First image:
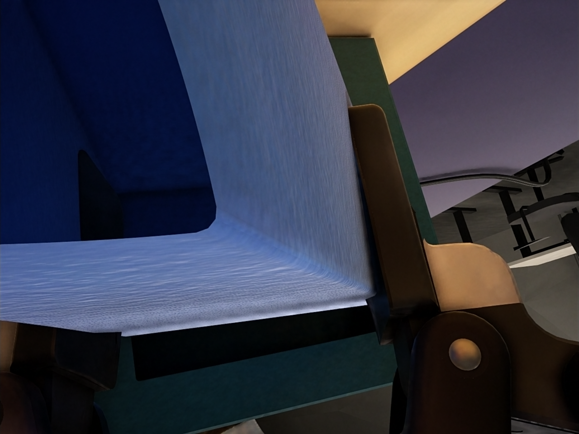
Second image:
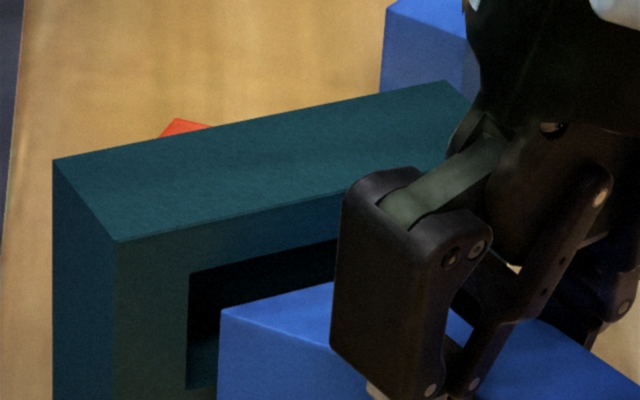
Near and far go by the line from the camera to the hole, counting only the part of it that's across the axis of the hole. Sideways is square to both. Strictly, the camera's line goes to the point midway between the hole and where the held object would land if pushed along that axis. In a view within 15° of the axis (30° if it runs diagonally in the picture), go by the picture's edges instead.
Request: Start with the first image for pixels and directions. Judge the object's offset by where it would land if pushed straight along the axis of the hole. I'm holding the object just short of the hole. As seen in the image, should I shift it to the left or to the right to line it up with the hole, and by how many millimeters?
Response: To the right, 3.8 mm

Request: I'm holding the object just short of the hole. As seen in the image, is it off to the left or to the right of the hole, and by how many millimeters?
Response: To the left, 3.8 mm

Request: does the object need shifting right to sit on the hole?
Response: yes

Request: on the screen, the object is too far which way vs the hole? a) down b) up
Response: b

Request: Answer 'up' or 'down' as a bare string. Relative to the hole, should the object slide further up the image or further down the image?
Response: down

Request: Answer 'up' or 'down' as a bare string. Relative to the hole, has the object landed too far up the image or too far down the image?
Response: up

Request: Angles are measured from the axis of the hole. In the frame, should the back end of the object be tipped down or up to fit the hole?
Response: up

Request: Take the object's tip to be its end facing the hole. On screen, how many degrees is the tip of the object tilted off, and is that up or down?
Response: 7°, up

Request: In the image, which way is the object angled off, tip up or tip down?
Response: Tip up

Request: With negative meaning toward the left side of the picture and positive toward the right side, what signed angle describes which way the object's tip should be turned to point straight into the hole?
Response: -4°

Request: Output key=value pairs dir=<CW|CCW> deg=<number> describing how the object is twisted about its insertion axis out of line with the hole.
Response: dir=CW deg=3

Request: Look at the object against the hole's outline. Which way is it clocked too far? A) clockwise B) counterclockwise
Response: A
